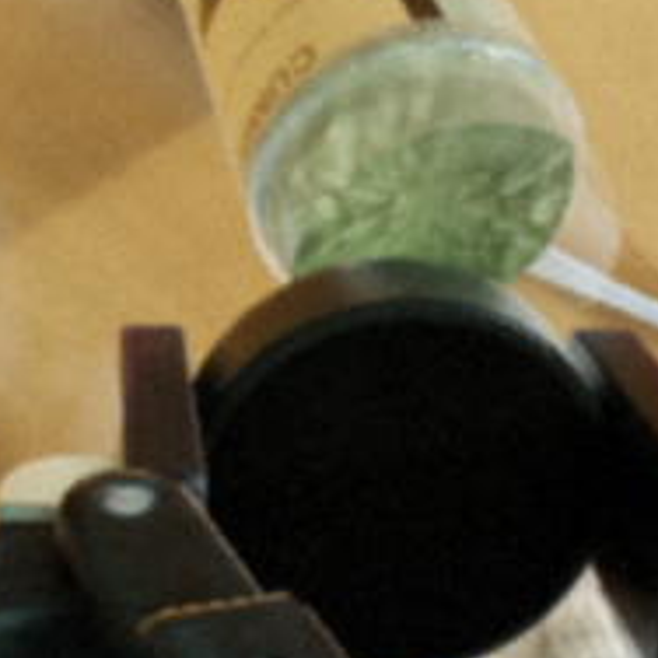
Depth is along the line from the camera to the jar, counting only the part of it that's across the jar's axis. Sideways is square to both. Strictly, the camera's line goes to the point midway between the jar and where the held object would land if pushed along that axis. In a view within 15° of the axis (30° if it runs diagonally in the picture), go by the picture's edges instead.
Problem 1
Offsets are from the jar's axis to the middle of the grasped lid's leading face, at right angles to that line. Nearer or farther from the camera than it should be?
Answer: farther
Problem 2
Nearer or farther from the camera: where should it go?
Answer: nearer
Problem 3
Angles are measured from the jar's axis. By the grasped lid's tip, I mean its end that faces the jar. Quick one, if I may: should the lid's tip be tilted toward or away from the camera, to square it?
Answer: Toward
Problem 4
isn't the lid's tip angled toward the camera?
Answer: no
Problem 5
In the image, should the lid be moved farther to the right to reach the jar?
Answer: Yes
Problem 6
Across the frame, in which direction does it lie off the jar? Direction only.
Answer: left
